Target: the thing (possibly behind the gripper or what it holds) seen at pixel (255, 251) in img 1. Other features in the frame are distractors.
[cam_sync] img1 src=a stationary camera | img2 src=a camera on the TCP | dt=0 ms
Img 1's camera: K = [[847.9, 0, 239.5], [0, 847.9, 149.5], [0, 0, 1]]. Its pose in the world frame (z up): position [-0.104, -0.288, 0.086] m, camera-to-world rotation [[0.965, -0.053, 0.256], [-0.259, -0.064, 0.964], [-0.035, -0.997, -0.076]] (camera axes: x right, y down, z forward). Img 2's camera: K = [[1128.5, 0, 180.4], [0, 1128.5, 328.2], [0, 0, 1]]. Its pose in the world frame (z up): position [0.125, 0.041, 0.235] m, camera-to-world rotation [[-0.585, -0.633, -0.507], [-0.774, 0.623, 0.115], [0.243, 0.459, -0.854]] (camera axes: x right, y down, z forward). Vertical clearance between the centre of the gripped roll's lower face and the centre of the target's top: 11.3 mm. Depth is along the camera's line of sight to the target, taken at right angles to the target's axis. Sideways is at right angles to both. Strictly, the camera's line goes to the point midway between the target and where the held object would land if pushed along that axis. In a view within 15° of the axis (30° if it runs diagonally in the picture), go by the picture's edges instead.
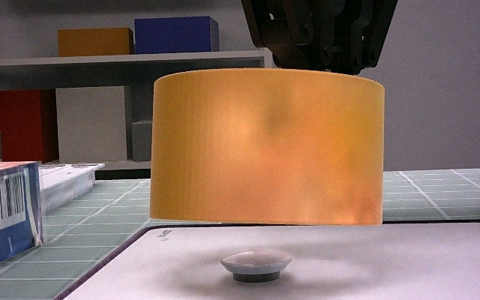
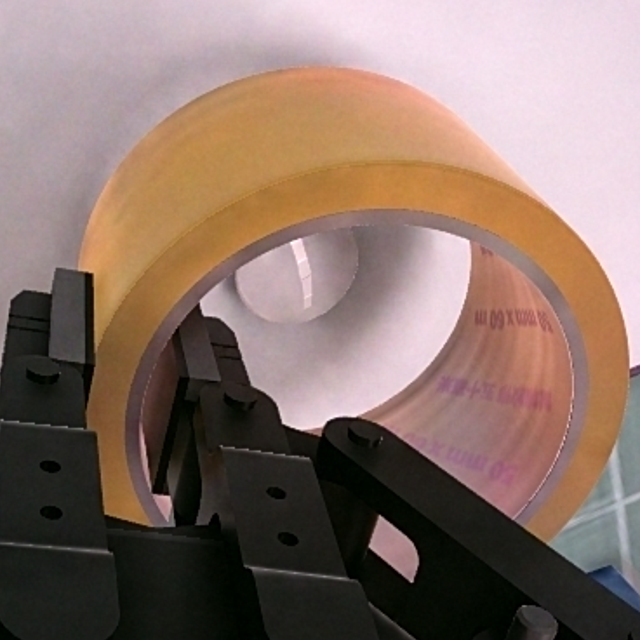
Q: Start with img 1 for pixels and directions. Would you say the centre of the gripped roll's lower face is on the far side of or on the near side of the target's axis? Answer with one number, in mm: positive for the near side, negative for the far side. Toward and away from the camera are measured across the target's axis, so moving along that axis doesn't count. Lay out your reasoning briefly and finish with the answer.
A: Img 1: leading end at (265, 222), target at (255, 251)
Img 2: leading end at (299, 284), target at (302, 272)
Let g be the gap along the axis, d the offset away from img 1's camera, and s the offset to the right in img 1
s ≈ 4.4 mm
In img 1 it looks 11.7 mm out along the axis: 0.98 g + 0.19 d = 11.7
In img 2 it looks -2.1 mm across the axis (right is positive): -0.96 d + 0.28 s = -2.1
Solving: g = 11.3 mm, d = 3.5 mm
Answer: -3.5
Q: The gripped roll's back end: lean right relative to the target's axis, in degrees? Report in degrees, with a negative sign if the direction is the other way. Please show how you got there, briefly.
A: Leading end at (265, 222)
50 mm back along its center line: (268, 101)
If it were straight, that would be at (261, 100)
The difference has a component of 7.3 px right
At about 2.44 px/mm, that's 7.3 / 2.44 = 3.0 mm
Its back end leans asin(3.0 / 50) = 3° that way, so its leading end points left
Answer: 3
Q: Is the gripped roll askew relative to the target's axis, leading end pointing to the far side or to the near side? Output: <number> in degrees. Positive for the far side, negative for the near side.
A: -8
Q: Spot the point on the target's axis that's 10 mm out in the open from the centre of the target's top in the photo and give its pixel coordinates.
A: (254, 226)
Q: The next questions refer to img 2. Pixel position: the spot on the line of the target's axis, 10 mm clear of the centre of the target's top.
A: (317, 291)
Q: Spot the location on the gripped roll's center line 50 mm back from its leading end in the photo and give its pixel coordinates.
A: (350, 408)
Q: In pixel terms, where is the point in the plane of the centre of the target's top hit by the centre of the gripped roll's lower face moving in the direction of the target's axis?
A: (282, 262)
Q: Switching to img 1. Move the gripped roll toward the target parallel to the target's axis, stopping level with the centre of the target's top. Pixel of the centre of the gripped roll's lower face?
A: (266, 249)
